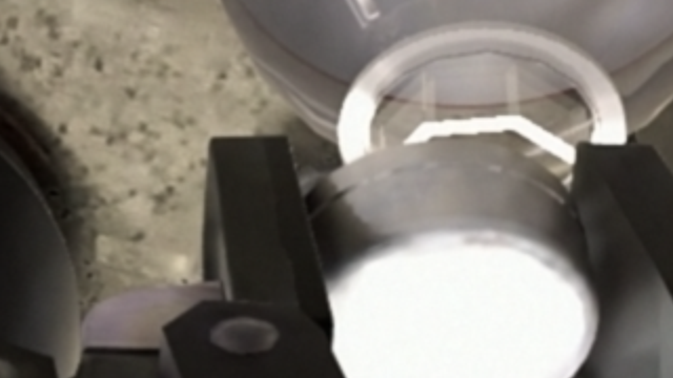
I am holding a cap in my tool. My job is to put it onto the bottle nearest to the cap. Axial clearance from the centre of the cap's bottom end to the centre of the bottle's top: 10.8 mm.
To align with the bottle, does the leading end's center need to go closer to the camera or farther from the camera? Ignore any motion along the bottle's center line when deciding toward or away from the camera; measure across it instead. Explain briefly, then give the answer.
Leading end at (427, 249), bottle at (482, 202)
Gap along the axis ≈ 10.8 mm
Pushed straight on, it lands at (426, 170)
Its miss has a component of 32.6 px closer to the camera
Scale that way ≈ 7.45 px/mm
Offset = 32.6 / 7.45 = 4.4 mm
So: Farther

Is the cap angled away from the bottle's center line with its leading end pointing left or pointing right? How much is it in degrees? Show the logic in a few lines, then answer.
Leading end at (427, 249)
10 mm back along its center line: (443, 329)
If it were straight, that would be at (427, 330)
The difference has a component of 15.7 px right
At about 11.46 px/mm, that's 15.7 / 11.46 = 1.4 mm
Its back end leans asin(1.4 / 10) = 8° that way, so its leading end points left
So: Left, 8 degrees

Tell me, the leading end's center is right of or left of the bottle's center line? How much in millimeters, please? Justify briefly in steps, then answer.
Leading end at (427, 249), bottle at (482, 202)
Gap along the axis ≈ 10.8 mm
Pushed straight on, it lands at (426, 170)
Its miss has a component of 55.3 px left
Scale that way ≈ 10.38 px/mm
Offset = 55.3 / 10.38 = 5.3 mm
So: Left, 5.3 mm
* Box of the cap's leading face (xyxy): [276, 136, 580, 351]
